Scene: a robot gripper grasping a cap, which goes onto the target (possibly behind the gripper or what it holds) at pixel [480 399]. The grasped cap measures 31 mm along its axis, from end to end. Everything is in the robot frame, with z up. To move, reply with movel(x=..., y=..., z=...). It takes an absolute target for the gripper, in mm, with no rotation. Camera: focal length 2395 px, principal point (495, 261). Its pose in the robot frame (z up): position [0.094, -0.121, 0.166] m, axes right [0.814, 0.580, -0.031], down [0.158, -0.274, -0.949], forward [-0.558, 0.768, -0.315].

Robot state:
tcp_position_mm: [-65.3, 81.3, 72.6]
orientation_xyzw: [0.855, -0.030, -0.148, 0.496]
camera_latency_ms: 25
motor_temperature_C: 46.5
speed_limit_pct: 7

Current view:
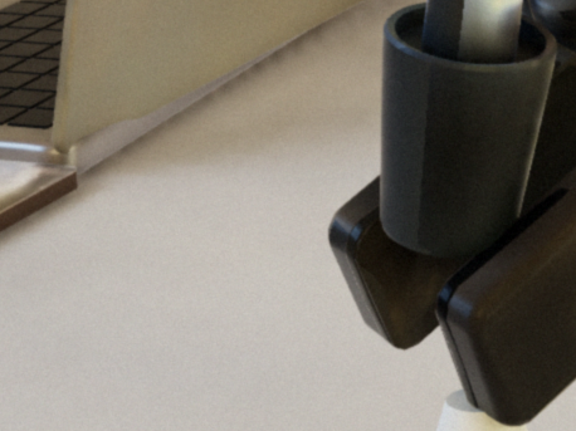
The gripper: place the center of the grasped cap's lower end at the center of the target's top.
movel(x=-62.6, y=82.8, z=51.9)

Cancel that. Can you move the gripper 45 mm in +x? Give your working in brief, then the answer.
Now at [-65.3, 81.3, 72.6]
Move by [45.0, 0.0, 0.0]
x: -65.3 + 45.0 = -20.3
y: 81.3 + 0.0 = 81.3
z: 72.6 + 0.0 = 72.6
Final answer: movel(x=-20.3, y=81.3, z=72.6)
